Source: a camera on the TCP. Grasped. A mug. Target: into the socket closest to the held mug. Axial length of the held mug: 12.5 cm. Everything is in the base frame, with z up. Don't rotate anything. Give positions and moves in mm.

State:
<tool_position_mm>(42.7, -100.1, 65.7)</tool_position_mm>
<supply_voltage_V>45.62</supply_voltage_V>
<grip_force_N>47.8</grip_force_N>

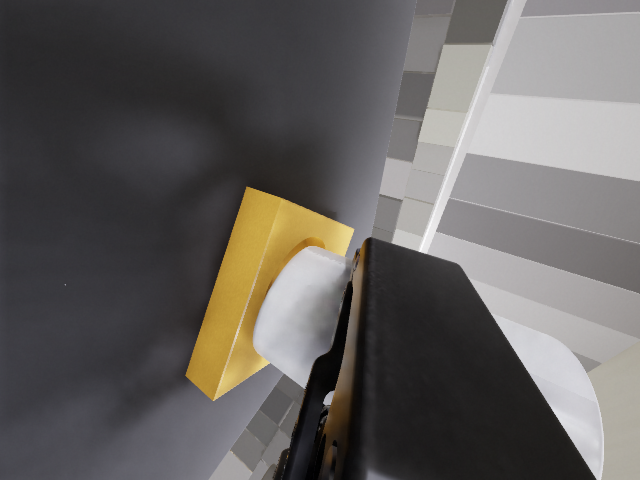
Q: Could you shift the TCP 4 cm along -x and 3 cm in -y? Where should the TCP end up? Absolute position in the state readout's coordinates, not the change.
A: (2.7, -130.1, 65.7)
